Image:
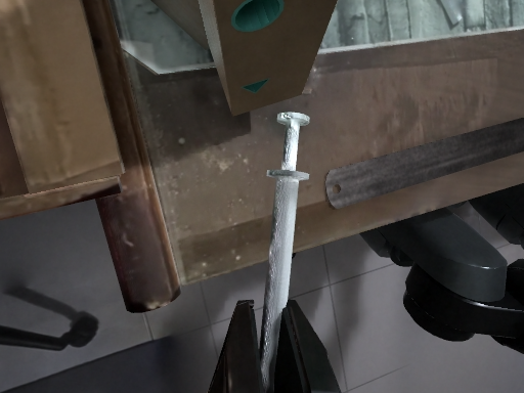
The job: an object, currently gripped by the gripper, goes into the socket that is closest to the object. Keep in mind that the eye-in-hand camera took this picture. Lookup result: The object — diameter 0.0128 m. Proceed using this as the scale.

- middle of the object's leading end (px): (293, 116)
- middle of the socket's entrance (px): (257, 14)
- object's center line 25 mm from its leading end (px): (285, 197)
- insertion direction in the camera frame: [-0.32, -0.95, 0.07]
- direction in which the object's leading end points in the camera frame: [0.10, -0.99, 0.03]
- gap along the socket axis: 34.8 mm
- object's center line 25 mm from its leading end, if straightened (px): (320, 193)
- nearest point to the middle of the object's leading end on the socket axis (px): (293, 116)
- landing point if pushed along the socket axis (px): (257, 14)
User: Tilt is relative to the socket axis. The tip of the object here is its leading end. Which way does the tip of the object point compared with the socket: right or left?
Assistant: Right
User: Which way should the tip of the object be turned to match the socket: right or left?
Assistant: Left
